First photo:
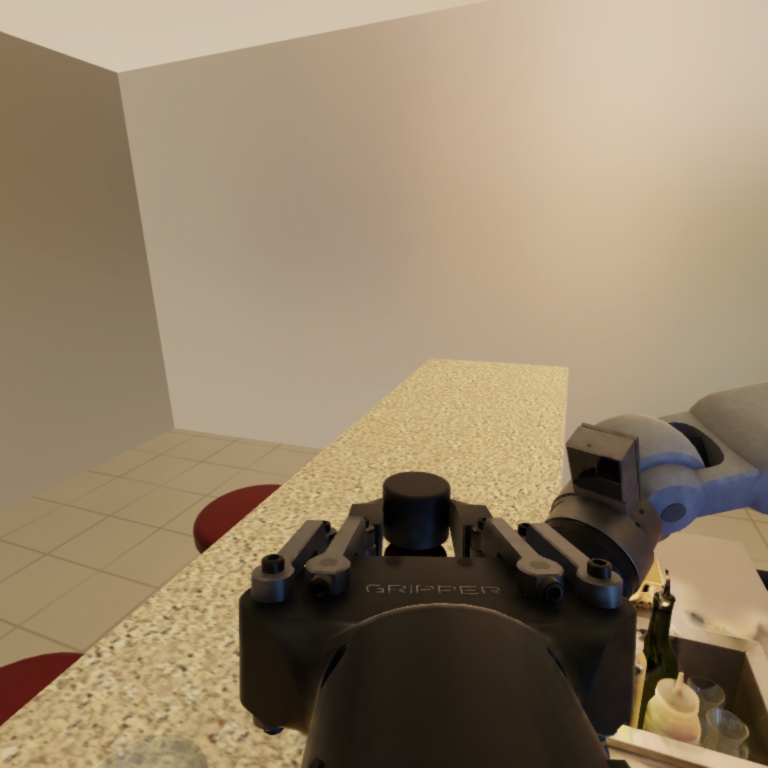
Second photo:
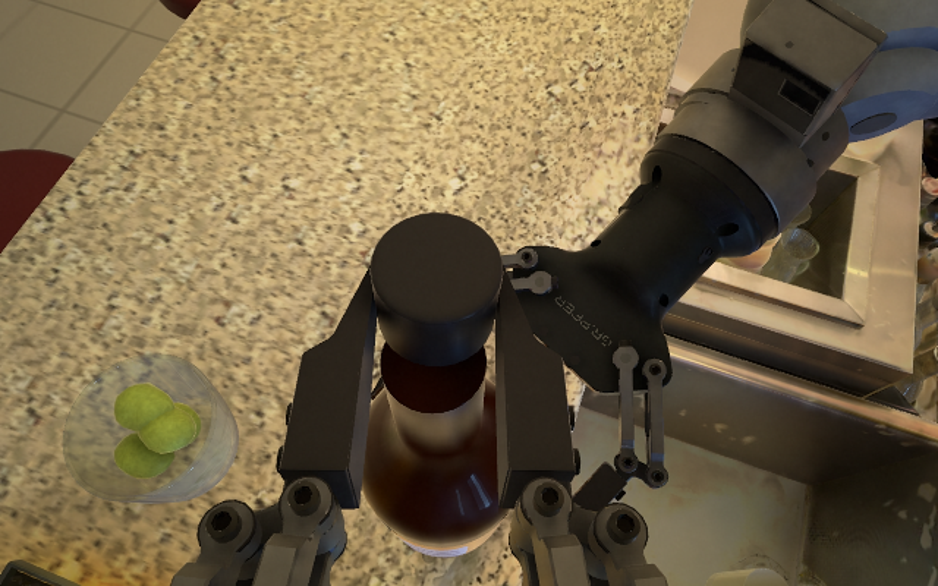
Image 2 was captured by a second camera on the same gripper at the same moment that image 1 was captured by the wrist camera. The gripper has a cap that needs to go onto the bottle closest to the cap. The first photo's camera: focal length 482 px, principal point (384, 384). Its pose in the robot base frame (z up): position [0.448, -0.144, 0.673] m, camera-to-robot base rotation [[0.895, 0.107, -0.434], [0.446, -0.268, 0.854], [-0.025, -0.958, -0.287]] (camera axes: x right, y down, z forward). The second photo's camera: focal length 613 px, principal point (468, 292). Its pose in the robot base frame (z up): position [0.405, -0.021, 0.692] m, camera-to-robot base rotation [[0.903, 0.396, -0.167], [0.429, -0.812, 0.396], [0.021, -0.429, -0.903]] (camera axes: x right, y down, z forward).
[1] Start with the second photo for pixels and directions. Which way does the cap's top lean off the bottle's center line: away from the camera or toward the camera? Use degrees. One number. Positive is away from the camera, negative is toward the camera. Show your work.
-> Lower end at (436, 312)
20 mm back along its center line: (436, 272)
If it were straight, that would be at (434, 278)
The difference has a component of 6.2 px away from the camera
At about 3.77 px/mm, that's 6.2 / 3.77 = 1.6 mm
Its top leans asin(1.6 / 20) = 5° that way, so its lower end points toward the camera
=> 5
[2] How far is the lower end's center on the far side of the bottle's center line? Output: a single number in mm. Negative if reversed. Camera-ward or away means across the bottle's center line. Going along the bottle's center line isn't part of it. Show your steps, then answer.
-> The second photo: lower end at (436, 312), bottle at (433, 359)
The first photo: lower end at (415, 531), bottle at (415, 553)
Let g be the gap along the axis, d the offset away from the second photo's camera, and s the offset to the right in the second photo
s ≈ 1.8 mm
In the second photo it looks 12.3 mm out along the axis: 0.33 g + 0.94 d - 0.02 s = 12.3
In the first photo it looks 9.6 mm out along the axis: 0.81 g + 0.58 d + 0.08 s = 9.6
Solving: g = 3.0 mm, d = 12.1 mm
=> 12.1
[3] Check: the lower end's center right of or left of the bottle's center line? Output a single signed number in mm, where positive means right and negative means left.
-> 1.8
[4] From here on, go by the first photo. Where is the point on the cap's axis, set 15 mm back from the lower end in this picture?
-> (416, 501)
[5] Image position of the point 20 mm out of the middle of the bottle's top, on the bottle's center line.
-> (415, 513)
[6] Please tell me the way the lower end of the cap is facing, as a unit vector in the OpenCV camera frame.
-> [-0.01, 0.98, 0.20]
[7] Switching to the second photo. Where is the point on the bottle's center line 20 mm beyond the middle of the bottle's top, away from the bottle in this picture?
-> (430, 331)
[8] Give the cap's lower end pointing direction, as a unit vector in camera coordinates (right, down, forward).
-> [-0.05, 0.50, 0.86]
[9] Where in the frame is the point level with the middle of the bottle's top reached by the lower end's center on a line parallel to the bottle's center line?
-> (436, 317)
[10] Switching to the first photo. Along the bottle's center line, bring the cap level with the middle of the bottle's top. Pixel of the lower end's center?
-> (415, 537)
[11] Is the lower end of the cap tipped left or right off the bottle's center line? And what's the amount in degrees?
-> 2 degrees left
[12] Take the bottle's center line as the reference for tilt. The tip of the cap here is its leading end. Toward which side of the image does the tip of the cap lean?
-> Left
